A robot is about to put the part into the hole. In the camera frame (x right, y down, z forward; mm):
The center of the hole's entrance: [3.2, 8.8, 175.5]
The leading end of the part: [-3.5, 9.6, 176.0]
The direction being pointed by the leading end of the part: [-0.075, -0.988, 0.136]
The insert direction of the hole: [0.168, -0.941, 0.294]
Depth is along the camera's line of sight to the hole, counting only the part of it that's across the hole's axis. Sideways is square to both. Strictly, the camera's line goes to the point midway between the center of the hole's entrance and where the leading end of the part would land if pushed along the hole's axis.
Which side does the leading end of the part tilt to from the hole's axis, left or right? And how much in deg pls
left, 14°
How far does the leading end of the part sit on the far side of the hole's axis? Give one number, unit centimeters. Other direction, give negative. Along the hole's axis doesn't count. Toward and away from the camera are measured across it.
0.09
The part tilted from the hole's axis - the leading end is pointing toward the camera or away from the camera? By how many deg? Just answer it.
toward, 9°
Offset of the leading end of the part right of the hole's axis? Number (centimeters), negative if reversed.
-0.64
